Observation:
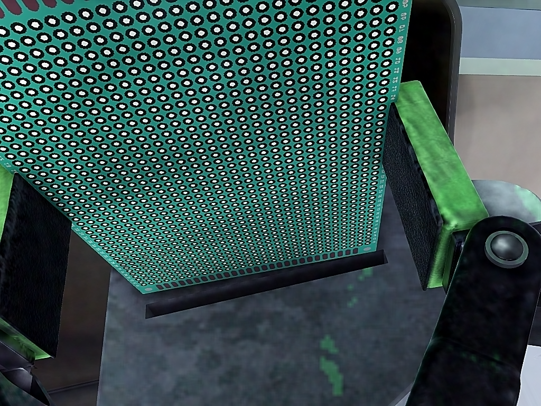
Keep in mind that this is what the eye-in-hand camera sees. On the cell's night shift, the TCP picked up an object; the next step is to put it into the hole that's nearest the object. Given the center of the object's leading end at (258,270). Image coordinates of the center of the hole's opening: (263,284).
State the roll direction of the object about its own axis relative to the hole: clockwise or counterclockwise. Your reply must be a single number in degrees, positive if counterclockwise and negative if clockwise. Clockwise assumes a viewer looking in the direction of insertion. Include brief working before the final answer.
Across its leading end, its midline runs from (143,291) to (375,249)
Matched to the hole, that would run from (143,294) to (374,246)
So it's rolled about 2° clockwise
So: -2
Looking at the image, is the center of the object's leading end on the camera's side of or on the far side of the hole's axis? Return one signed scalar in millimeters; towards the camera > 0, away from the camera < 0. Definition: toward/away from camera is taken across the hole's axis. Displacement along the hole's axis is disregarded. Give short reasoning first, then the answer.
Leading end at (258,270), hole at (263,284)
Gap along the axis ≈ 4.7 mm
Pushed straight in, it lands at (261,278)
Its miss has a component of 6.6 px away from the camera
Scale that way ≈ 2.4 px/mm
Offset = 6.6 / 2.4 = 2.8 mm
So: -2.8
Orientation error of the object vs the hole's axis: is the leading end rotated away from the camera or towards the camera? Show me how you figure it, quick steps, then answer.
Leading end at (258,270)
50 mm back along its center line: (229,200)
If it were straight, that would be at (216,165)
The difference has a component of 33.2 px towards the camera
At about 2.61 px/mm, that's 33.2 / 2.61 = 12.7 mm
Its tail end leans asin(12.7 / 50) = 15° that way, so its leading end points away from the camera
So: away
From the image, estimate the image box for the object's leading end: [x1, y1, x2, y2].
[143, 246, 375, 294]
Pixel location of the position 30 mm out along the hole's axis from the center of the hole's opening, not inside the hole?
(242,229)
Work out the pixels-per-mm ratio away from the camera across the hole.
2.4
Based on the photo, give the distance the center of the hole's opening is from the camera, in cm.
17.6 cm
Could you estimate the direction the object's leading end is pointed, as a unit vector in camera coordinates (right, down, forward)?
[0.12, 0.47, 0.87]
